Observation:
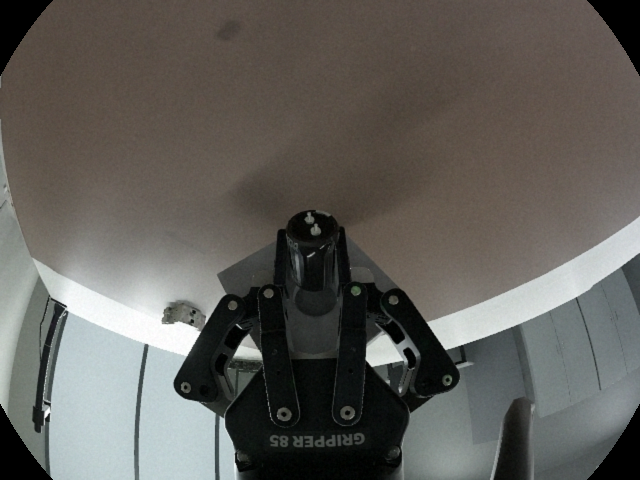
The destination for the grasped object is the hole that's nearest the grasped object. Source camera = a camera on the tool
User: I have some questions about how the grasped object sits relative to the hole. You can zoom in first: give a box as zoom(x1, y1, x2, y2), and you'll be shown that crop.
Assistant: zoom(230, 220, 380, 370)
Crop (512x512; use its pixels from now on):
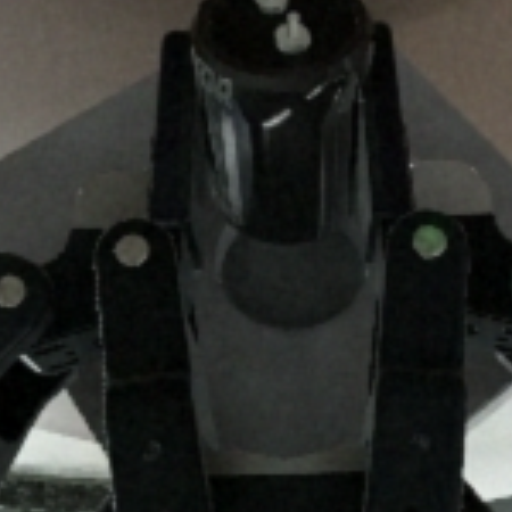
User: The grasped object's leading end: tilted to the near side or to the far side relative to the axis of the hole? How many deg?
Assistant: 9.1 deg to the near side
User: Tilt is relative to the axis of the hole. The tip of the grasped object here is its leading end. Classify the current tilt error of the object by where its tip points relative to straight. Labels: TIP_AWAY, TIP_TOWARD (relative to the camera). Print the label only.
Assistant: TIP_TOWARD
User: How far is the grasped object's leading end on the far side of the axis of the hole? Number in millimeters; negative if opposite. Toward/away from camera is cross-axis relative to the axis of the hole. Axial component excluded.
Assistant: 11
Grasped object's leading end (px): [287, 185]
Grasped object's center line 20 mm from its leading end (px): [285, 117]
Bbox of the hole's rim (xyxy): [215, 191, 367, 329]
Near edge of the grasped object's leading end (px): [290, 247]
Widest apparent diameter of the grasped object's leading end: 151 px
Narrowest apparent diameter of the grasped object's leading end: 118 px
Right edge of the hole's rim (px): [367, 254]
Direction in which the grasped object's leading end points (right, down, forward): [0.00, 0.72, 0.70]
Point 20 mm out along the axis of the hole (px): [289, 214]
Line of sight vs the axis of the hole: 23.9 deg
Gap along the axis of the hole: 11 mm
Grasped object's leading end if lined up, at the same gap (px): [290, 234]
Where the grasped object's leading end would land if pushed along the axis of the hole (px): [288, 210]
